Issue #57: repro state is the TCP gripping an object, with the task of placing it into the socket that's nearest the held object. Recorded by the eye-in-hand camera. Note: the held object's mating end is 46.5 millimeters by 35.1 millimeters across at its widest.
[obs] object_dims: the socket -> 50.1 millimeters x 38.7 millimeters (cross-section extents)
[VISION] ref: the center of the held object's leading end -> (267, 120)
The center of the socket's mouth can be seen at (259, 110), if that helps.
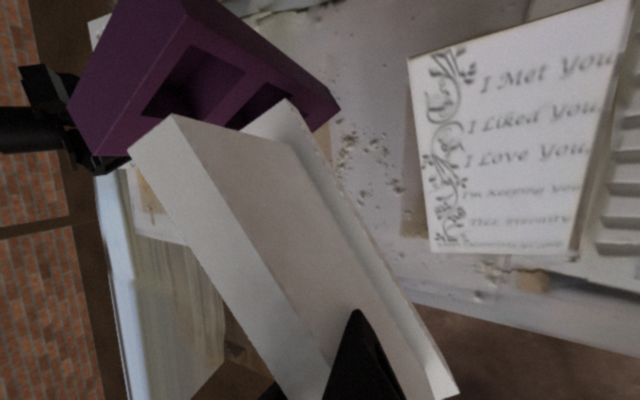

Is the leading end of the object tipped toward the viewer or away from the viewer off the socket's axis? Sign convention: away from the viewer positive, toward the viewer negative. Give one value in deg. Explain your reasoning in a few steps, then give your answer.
If it were straight, the object would be seen about 65° from end-on
It's seen about 71° from end-on
Its rear end leans 71 - 65 = 6° away from the viewer, so its leading end points toward the viewer
Answer: -6
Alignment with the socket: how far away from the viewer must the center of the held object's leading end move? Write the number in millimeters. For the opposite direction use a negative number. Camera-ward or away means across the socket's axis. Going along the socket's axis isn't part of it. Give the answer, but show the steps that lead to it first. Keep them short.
Leading end at (267, 120), socket at (259, 110)
Gap along the axis ≈ 9.9 mm
Pushed straight in, it lands at (261, 109)
Its miss has a component of 0.4 px away from the viewer
Scale that way ≈ 0.64 px/mm
Offset = 0.4 / 0.64 = 0.6 mm
Answer: -0.6
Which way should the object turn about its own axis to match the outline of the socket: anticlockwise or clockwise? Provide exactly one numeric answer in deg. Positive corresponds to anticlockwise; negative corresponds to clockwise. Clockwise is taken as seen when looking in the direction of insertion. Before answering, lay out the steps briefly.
Across its leading end, its midline runs from (245, 136) to (291, 103)
Matched to the socket, that would run from (248, 136) to (289, 102)
So it's rolled about 12° clockwise
Answer: 12
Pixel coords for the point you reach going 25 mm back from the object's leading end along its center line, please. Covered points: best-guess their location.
(284, 147)
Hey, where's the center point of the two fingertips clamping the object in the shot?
(344, 331)
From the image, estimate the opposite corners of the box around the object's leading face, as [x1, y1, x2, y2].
[234, 97, 297, 138]
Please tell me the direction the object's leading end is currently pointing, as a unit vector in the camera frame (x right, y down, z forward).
[-0.51, -0.86, -0.06]
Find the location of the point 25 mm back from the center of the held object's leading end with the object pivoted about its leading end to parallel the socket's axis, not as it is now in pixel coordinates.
(283, 146)
